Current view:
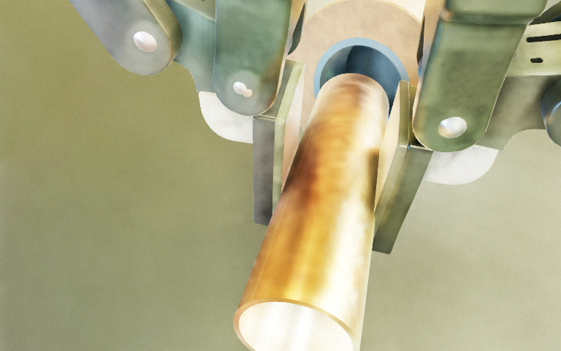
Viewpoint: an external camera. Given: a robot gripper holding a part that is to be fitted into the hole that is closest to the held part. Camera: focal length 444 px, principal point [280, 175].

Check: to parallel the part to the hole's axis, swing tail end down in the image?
no
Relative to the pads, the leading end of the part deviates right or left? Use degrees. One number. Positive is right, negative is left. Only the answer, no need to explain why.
+1
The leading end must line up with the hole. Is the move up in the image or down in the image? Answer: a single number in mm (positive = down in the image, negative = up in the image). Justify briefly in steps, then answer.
Leading end at [351, 106], hole at [359, 90]
Gap along the axis ≈ 4.1 mm
Pushed straight in, it lands at [356, 102]
Its miss has a component of 12.6 px down in the image
Scale that way ≈ 2.97 px/mm
Offset = 12.6 / 2.97 = 4.2 mm
=> -4.2
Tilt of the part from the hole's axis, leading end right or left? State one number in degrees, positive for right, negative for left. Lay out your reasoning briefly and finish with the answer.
Leading end at [351, 106]
50 mm back along its center line: [325, 213]
If it were straight, that would be at [268, 174]
The difference has a component of 54.7 px right
At about 3.92 px/mm, that's 54.7 / 3.92 = 14.0 mm
Its tail end leans asin(14.0 / 50) = 16° that way, so its leading end points left
=> -16
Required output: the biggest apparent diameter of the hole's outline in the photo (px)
89
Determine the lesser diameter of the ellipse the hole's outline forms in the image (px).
81
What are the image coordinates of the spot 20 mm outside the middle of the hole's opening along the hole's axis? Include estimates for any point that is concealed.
[332, 110]
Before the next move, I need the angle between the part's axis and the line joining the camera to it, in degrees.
30
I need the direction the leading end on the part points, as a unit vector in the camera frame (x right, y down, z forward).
[0.24, -0.61, 0.75]
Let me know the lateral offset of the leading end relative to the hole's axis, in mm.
4.3
